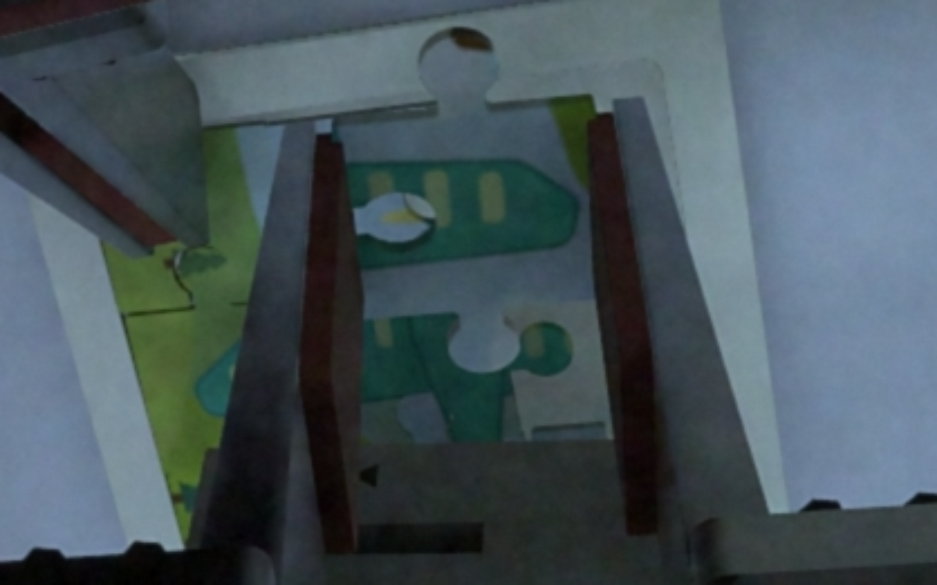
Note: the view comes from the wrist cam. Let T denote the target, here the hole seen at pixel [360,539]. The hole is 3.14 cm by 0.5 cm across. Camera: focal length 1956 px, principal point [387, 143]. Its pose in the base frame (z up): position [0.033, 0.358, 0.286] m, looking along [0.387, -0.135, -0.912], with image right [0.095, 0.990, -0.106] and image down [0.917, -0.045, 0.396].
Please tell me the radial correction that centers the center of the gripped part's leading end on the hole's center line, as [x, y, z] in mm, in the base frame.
[1.0, -18.2, 3.8]
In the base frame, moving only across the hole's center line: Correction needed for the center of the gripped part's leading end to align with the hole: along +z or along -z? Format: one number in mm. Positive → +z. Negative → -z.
+3.8
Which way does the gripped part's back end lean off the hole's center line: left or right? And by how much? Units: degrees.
right, 1.3 degrees
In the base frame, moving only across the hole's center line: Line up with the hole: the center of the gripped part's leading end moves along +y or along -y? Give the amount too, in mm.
-y, 18.2 mm
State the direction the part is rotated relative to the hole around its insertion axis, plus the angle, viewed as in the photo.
counterclockwise, 6.1°
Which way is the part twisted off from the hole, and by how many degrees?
Counterclockwise, 6.1°
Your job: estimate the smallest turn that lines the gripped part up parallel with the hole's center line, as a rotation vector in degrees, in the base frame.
[0, 0, 1]
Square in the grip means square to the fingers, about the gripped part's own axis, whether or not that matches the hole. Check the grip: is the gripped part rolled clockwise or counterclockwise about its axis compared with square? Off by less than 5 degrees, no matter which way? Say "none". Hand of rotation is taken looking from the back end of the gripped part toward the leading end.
none
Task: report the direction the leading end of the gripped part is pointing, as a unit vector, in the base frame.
[0.96, -0.02, -0.27]
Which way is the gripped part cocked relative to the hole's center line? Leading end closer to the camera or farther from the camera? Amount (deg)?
farther, 0.6 degrees
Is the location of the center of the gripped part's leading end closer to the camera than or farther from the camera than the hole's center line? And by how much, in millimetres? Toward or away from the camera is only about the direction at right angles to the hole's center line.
farther, 0.6 mm
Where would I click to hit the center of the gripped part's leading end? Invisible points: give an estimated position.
[485, 366]
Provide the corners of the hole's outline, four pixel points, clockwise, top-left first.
[242, 526], [484, 522], [482, 552], [236, 556]
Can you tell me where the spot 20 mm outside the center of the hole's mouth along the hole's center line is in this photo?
[339, 430]
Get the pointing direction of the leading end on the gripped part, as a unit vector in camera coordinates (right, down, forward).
[0.10, 0.78, 0.62]
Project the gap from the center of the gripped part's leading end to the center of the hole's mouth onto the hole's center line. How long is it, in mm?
26.1 mm
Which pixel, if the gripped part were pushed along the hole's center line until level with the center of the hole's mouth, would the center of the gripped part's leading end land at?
[503, 512]
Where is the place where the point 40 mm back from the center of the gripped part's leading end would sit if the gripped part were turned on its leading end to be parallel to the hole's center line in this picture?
[452, 99]
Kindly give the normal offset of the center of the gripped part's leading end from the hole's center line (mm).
18.6 mm
